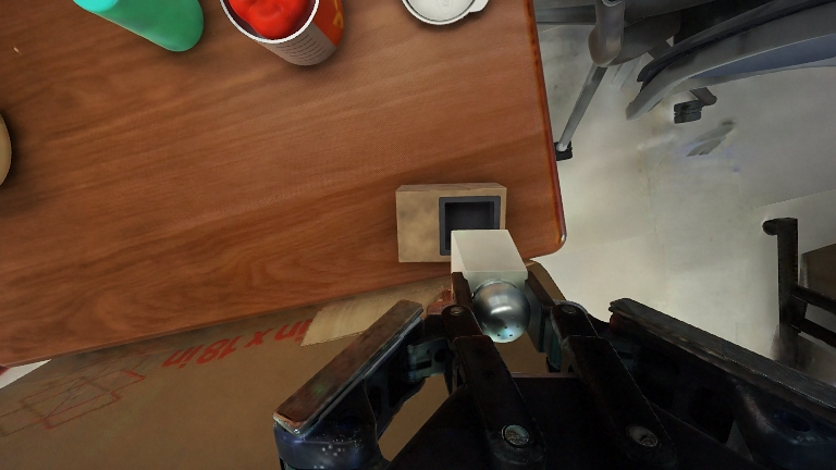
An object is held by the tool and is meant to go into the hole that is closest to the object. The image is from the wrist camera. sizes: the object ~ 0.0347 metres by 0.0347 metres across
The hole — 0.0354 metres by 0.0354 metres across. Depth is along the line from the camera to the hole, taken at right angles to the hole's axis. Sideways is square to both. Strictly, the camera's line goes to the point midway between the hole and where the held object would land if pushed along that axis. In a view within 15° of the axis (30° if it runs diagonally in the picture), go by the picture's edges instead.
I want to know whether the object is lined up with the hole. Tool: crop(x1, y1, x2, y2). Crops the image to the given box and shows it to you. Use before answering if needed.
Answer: crop(400, 140, 630, 370)
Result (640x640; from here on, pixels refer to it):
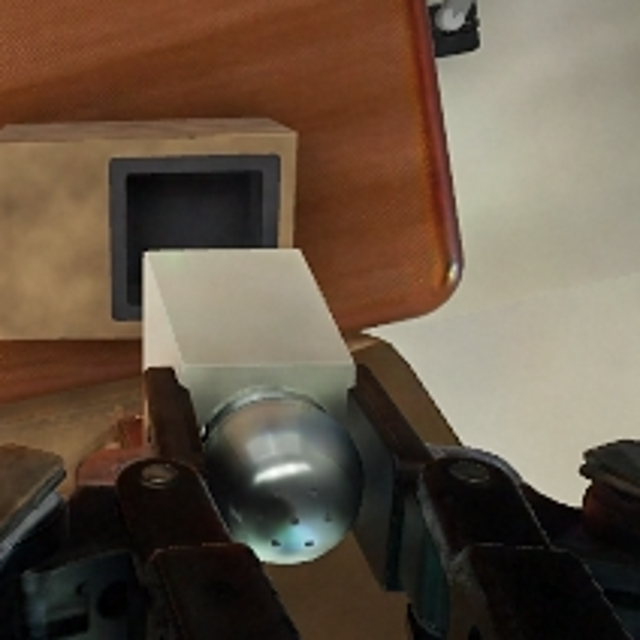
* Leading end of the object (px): [219, 321]
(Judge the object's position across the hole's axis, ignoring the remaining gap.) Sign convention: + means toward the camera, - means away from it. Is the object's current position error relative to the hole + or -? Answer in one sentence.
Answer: The error is -.
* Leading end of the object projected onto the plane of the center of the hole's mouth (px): [202, 281]
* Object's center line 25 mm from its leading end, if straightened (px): [235, 359]
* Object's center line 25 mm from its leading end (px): [236, 366]
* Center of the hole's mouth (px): [193, 239]
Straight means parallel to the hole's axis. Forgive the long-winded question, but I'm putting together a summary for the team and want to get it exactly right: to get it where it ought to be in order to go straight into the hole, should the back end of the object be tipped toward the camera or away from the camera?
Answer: Toward
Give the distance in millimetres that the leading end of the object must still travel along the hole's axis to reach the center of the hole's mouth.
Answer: Unclear when looking along the axis: roughly 27 to 53 mm. A side view would help.
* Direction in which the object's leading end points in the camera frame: [0.04, -0.30, 0.95]
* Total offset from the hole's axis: 12 mm
